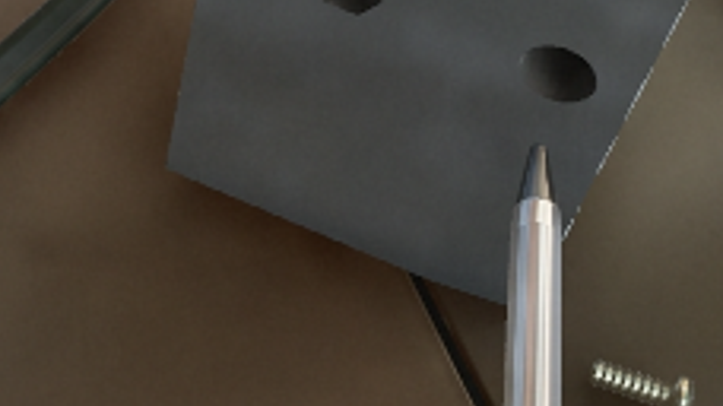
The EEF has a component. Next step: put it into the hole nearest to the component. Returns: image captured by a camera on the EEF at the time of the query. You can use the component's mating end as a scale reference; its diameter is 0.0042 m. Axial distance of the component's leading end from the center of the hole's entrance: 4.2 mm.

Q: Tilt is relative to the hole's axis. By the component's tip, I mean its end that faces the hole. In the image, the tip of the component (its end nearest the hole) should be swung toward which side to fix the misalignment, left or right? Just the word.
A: right
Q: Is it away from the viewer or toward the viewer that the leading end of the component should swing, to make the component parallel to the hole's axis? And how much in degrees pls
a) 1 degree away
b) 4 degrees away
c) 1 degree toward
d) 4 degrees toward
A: d
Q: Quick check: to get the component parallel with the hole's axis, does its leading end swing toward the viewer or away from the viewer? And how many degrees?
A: 4 degrees toward
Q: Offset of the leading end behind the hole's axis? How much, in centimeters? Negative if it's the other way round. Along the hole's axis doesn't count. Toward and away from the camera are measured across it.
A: +0.50
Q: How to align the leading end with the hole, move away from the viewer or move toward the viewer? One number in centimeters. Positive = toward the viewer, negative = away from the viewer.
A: +0.50
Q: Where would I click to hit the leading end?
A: (537, 147)
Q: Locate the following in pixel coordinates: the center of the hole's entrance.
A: (557, 74)
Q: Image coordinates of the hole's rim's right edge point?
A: (596, 89)
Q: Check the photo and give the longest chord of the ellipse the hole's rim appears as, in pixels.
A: 81
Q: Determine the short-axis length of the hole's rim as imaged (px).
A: 53
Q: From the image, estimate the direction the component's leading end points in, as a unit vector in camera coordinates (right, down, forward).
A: [0.02, -0.63, 0.78]
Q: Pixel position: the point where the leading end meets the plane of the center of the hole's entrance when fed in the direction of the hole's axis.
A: (550, 112)
